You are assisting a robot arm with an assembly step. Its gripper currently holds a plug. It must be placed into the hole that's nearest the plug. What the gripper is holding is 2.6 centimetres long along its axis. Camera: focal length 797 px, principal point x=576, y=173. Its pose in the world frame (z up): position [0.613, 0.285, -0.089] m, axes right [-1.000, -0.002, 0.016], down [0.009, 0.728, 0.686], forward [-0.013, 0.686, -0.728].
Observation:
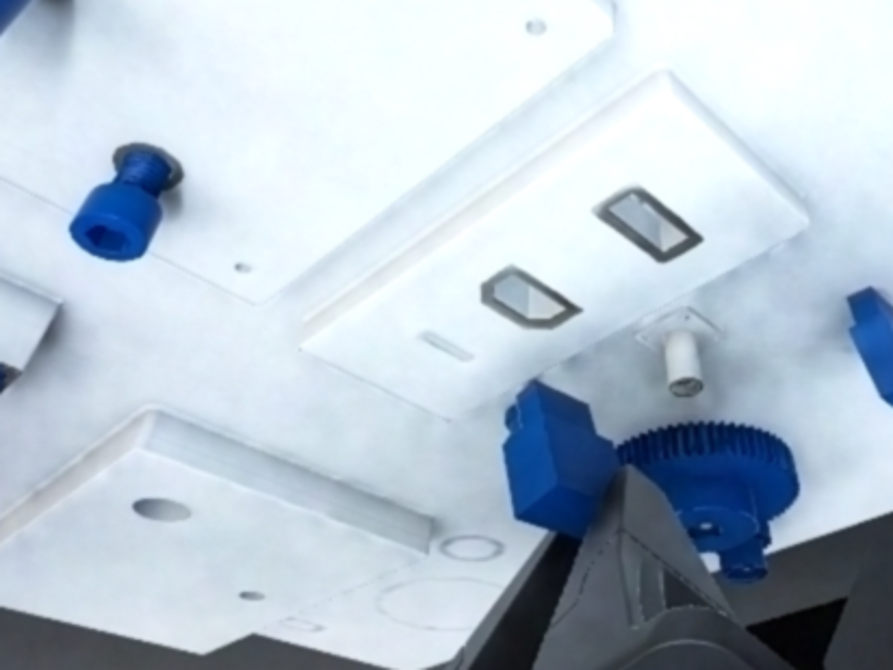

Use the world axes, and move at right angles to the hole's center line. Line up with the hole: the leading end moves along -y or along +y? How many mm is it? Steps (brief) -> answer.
Move right ≈ -5.9 mm, along [-1.00, 0.04, 0.00]
Move farther from the camera ≈ -6.1 mm, along [0.04, 1.00, 0.00]
y: -5.9 × 0.04 + -6.1 × 1.0 = -6.3 mm
Answer: 6.3 mm -y

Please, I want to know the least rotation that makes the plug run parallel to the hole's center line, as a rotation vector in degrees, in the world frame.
[-7, 11, 0]

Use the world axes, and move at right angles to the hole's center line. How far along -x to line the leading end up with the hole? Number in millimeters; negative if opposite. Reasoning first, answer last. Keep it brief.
Move right ≈ -5.9 mm, along [-1.00, 0.04, 0.00]
Move farther from the camera ≈ -6.1 mm, along [0.04, 1.00, 0.00]
x: -5.9 × -1.0 + -6.1 × 0.04 = 5.7 mm
Answer: -5.7

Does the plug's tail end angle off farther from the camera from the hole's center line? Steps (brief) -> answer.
If it were straight, the plug would be seen about 59° from end-on
It's seen about 53° from end-on
Its tail end leans 59 - 53 = 6° closer to the camera, so its leading end points farther from the camera
Answer: no

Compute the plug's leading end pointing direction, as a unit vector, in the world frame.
[0.20, 0.11, -0.97]

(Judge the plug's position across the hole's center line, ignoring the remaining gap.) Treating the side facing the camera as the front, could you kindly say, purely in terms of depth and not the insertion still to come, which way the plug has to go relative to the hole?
Toward the front

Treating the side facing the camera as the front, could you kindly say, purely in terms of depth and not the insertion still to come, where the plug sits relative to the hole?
Behind it

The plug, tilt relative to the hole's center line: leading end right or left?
left

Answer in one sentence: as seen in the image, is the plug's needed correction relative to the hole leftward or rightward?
Its needed correction is leftward.

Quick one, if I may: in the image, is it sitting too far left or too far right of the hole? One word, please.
right

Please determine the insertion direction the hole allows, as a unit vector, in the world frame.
[0.00, 0.00, -1.00]
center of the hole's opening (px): x=525, y=302
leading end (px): x=549, y=402
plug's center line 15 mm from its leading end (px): x=563, y=462
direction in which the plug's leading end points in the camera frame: [-0.21, -0.58, 0.78]
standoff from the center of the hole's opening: 22.4 mm
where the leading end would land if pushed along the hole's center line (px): x=550, y=318
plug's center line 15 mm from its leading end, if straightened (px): x=549, y=468
